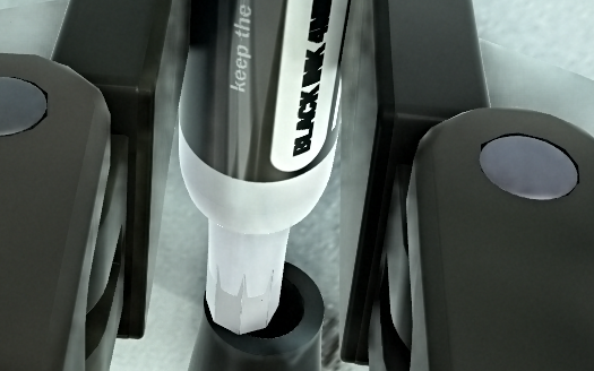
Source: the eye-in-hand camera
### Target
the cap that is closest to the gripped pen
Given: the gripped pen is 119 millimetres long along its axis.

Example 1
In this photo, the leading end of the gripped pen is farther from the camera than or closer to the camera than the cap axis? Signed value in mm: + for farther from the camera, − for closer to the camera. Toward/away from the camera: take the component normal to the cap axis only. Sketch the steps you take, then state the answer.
Leading end at (242, 301), cap at (264, 303)
Gap along the axis ≈ 1.4 mm
Pushed straight in, it lands at (241, 307)
Its miss has a component of 6.9 px closer to the camera
Scale that way ≈ 6.48 px/mm
Offset = 6.9 / 6.48 = 1.1 mm
=> -1.1

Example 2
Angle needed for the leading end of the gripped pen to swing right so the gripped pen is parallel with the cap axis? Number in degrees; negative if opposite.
0

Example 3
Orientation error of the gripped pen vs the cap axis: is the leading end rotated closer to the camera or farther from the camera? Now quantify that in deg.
9° farther

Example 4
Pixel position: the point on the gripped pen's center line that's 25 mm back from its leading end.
(252, 188)

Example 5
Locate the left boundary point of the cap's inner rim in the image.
(223, 298)

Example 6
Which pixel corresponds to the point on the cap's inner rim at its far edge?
(267, 272)

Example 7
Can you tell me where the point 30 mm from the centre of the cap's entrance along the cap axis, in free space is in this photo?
(285, 133)

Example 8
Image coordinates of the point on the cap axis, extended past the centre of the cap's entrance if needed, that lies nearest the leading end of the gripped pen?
(264, 297)

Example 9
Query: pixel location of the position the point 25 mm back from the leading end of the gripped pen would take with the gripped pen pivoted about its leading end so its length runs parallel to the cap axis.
(257, 160)

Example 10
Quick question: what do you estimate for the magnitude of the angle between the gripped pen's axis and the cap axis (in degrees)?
9
